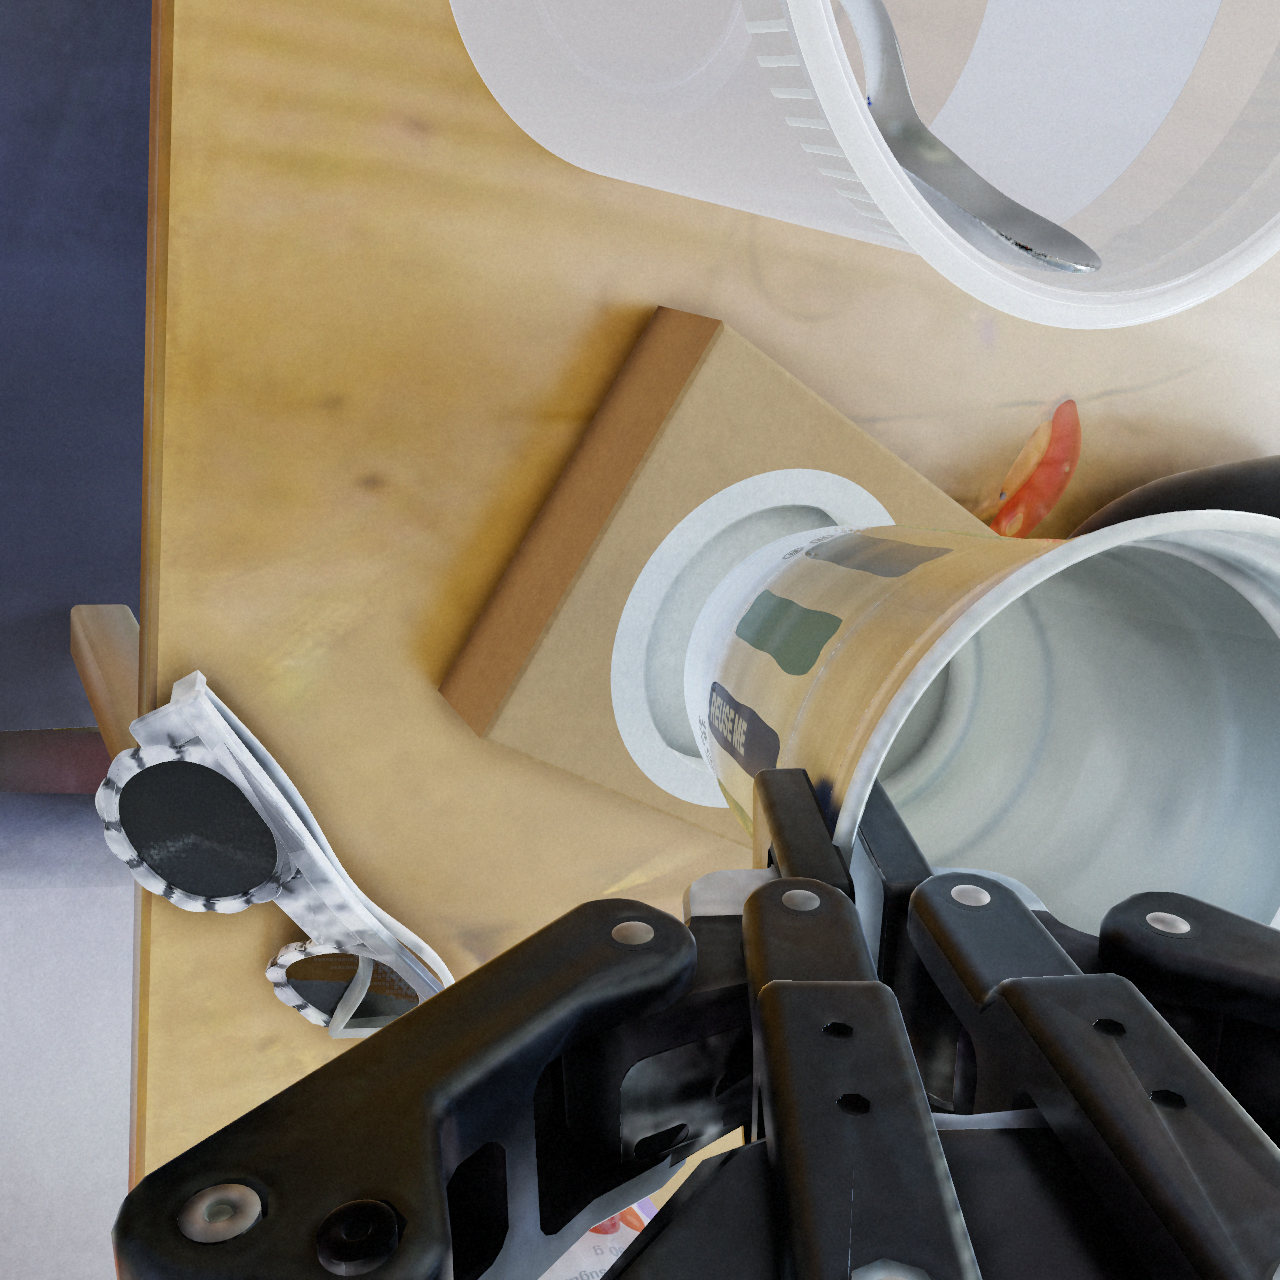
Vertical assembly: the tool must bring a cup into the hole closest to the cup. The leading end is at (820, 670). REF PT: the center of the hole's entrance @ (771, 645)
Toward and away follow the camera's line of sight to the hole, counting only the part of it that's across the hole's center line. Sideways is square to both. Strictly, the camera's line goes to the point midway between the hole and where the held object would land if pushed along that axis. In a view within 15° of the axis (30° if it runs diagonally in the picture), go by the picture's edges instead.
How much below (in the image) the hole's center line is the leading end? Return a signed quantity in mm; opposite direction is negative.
-1.0
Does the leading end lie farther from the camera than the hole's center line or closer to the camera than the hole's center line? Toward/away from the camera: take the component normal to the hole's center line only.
Closer
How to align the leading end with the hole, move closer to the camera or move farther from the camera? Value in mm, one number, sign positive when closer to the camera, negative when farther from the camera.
-3.5
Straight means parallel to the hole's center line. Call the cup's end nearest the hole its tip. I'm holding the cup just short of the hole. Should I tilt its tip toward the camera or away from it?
Toward the camera.
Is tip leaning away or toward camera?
away
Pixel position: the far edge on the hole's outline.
(859, 699)
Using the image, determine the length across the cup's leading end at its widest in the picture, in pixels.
287 px
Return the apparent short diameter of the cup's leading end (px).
260 px
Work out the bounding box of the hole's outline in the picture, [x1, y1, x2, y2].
[644, 504, 887, 776]
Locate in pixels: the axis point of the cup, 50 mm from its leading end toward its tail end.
(919, 730)
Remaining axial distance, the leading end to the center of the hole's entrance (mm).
23.1 mm
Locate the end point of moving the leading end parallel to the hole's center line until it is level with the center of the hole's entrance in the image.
(764, 636)
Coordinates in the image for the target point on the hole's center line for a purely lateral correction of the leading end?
(827, 680)
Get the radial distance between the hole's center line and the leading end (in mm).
3.7 mm
